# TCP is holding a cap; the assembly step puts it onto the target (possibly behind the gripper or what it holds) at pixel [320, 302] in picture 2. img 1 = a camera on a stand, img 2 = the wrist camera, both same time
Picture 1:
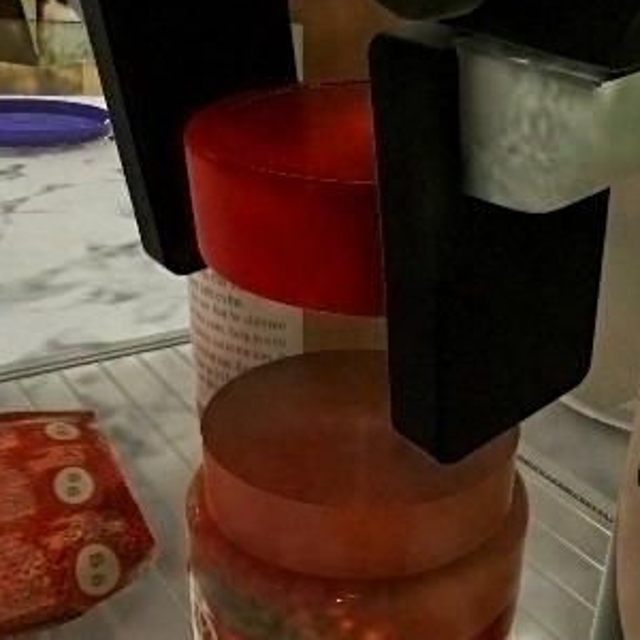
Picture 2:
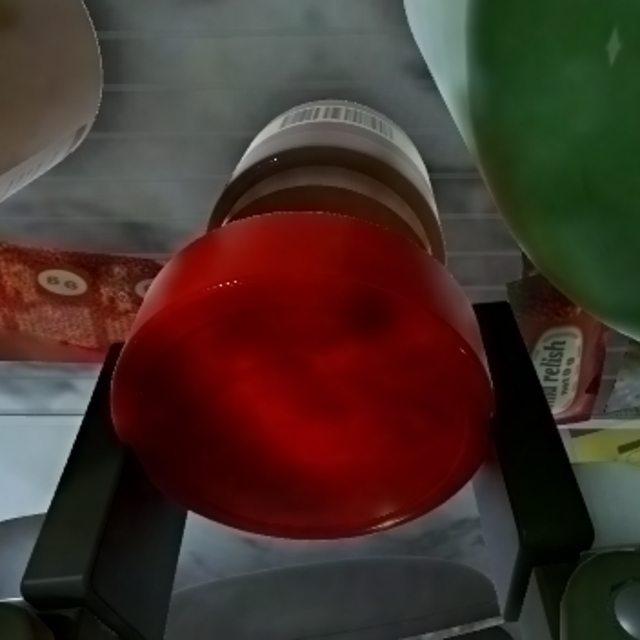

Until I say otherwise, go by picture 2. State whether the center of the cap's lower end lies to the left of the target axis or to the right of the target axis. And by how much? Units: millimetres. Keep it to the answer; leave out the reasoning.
0.0 mm

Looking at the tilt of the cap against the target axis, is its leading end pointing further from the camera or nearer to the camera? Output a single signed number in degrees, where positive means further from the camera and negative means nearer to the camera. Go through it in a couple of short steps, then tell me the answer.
If it were straight, the cap would be seen about 36° from end-on
It's seen about 41° from end-on
Its back end leans 41 - 36 = 5° further from the camera, so its leading end points nearer to the camera
Answer: -5

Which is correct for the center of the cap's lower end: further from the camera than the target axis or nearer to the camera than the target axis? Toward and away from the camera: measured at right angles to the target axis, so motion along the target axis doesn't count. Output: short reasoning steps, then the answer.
Picture 2: leading end at (311, 367), target at (320, 302)
Picture 1: leading end at (399, 230), target at (365, 415)
Let g be the gap along the axis, d the offset away from picture 2's camera, and s the offset to the right in picture 2
s ≈ 0.0 mm
In picture 2 it looks 8.6 mm out along the axis: 0.49 g + 0.87 d = 8.6
In picture 1 it looks 21.5 mm out along the axis: 0.87 g - 0.2 d - 0.46 s = 21.5
Solving: g = 23.9 mm, d = -3.6 mm
Answer: nearer

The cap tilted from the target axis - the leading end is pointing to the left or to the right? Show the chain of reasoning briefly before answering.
Leading end at (311, 367)
10 mm back along its center line: (306, 422)
If it were straight, that would be at (304, 416)
The difference has a component of 3.1 px to the right
At about 8.43 px/mm, that's 3.1 / 8.43 = 0.4 mm
Its back end leans asin(0.4 / 10) = 2° that way, so its leading end points to the left
Answer: left
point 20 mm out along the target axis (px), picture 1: (369, 266)
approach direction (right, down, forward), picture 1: [-0.09, 0.88, 0.46]
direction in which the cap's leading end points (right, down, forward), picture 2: [0.00, -0.68, 0.74]
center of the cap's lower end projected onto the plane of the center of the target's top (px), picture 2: (323, 283)
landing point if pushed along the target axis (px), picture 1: (391, 410)
